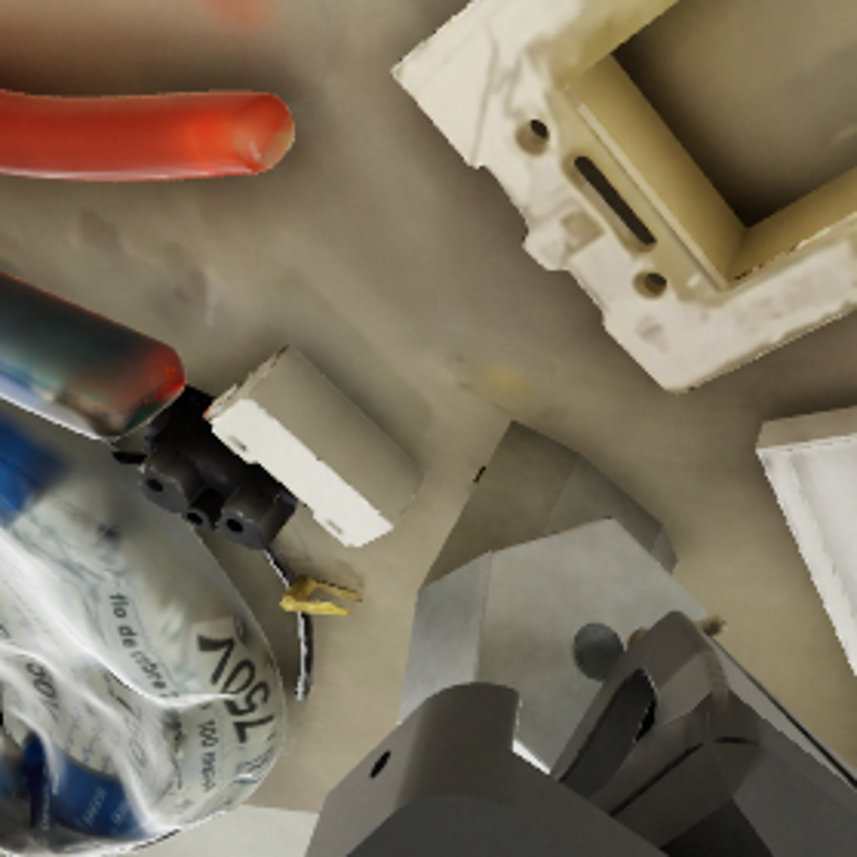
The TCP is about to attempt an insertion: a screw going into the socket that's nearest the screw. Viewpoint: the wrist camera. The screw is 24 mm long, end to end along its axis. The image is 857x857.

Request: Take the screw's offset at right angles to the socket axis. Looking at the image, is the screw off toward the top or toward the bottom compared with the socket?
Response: It's off toward the bottom of the image.
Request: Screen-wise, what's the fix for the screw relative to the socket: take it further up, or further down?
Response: Take it further up on the screen.
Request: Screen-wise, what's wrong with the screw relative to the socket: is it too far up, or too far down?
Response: It's too far down on the screen.
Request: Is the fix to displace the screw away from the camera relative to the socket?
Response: No
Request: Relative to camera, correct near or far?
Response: Near
